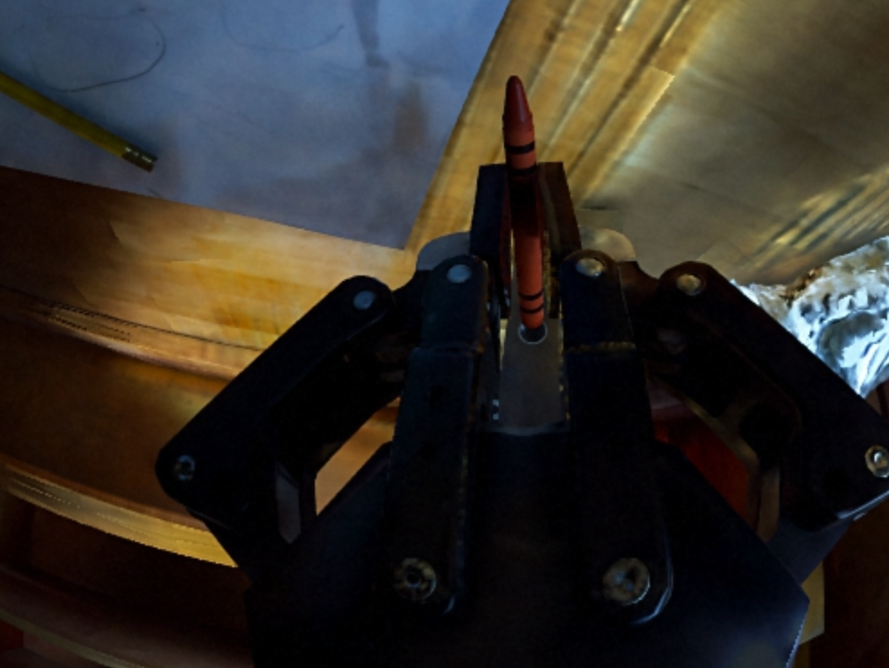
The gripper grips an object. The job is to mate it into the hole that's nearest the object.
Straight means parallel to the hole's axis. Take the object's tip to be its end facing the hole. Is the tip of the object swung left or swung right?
It's swung left.
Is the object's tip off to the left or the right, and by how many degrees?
The left, 2.4°
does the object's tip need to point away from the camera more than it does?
yes
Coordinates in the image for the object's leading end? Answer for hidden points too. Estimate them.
(532, 320)
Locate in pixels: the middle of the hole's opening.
(532, 330)
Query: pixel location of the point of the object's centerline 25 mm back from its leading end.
(528, 267)
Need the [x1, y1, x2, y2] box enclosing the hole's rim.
[519, 319, 545, 342]
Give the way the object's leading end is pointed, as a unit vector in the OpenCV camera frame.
[0.11, 0.74, 0.66]
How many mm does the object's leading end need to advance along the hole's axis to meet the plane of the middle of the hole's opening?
9.1 mm
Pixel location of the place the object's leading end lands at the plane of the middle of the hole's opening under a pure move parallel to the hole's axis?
(533, 331)
